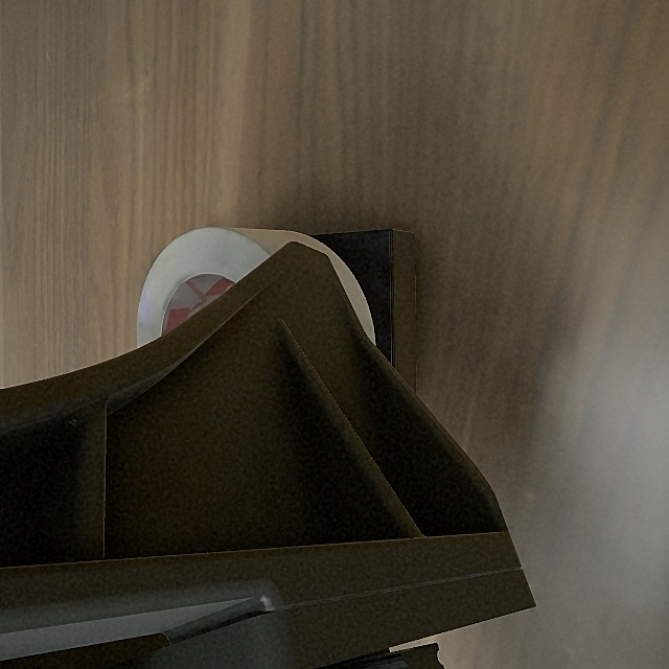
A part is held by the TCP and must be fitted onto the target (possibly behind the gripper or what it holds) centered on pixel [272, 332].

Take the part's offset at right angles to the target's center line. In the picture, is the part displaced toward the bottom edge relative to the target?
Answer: Yes
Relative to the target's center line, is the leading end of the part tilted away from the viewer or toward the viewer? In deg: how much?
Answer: Toward, 5 deg
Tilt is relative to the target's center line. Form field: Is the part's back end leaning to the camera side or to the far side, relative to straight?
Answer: The back end leans 5° to the far side.
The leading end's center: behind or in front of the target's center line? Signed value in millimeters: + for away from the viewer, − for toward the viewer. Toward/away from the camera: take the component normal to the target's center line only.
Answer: -16
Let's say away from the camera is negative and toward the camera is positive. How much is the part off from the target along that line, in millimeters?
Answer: +16 mm
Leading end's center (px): [282, 341]
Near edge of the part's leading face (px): [374, 325]
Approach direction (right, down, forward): [0.51, -0.11, 0.85]
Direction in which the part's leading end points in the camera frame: [0.57, -0.13, 0.81]
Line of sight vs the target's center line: 38 deg
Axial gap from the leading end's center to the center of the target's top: 16 mm
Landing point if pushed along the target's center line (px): [311, 335]
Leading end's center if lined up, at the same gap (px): [241, 337]
